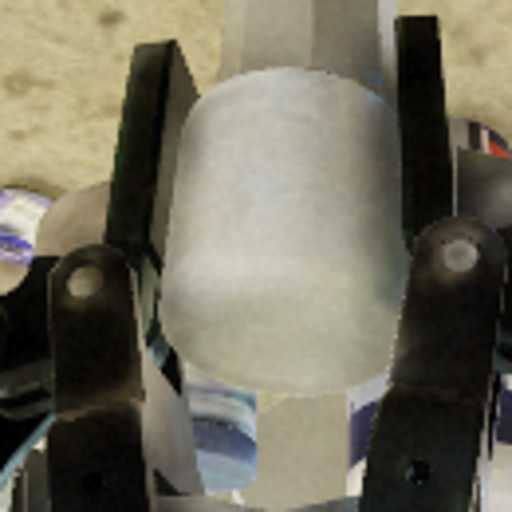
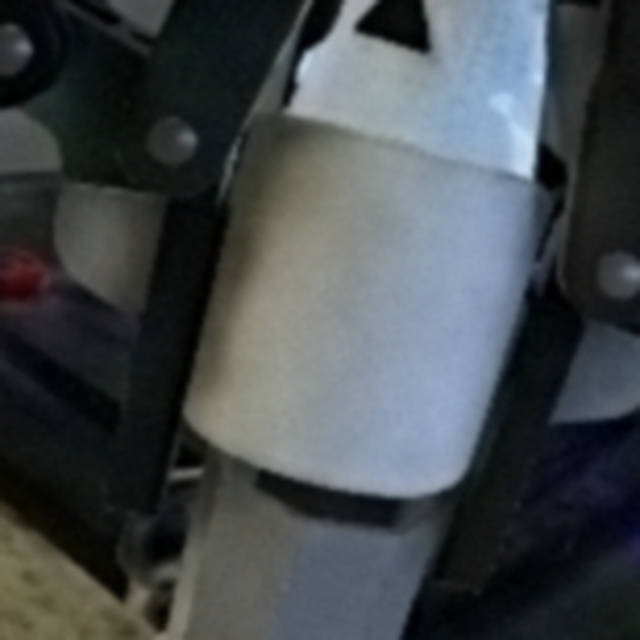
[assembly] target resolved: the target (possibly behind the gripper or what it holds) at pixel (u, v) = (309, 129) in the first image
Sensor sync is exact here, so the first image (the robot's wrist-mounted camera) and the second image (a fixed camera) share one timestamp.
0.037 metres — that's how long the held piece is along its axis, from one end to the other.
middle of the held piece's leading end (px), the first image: [295, 142]
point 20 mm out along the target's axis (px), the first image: [307, 237]
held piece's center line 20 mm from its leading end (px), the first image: [287, 243]
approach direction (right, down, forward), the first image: [-0.01, -0.74, 0.67]
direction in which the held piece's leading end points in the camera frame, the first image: [0.01, -0.65, 0.76]
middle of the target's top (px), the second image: [329, 467]
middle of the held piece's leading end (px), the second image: [319, 440]
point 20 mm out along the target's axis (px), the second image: [376, 315]
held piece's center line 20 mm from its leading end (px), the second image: [363, 281]
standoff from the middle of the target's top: 3 mm
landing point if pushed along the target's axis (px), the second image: [313, 461]
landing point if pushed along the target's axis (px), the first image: [295, 128]
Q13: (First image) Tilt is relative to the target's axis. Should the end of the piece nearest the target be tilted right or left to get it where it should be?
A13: left
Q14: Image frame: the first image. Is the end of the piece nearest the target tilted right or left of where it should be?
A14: right
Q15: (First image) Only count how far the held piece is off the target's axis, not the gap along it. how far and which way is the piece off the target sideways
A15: 2 mm left
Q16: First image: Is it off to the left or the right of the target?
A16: left
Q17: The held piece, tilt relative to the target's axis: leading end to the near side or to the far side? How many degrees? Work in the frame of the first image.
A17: far side, 6.8°
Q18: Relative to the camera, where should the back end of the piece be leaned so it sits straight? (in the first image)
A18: Away from the camera
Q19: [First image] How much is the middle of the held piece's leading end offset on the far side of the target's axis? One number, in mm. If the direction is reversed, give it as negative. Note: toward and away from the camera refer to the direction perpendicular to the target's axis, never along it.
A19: 0
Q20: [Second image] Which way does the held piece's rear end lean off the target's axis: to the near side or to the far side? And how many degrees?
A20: far side, 6.9°
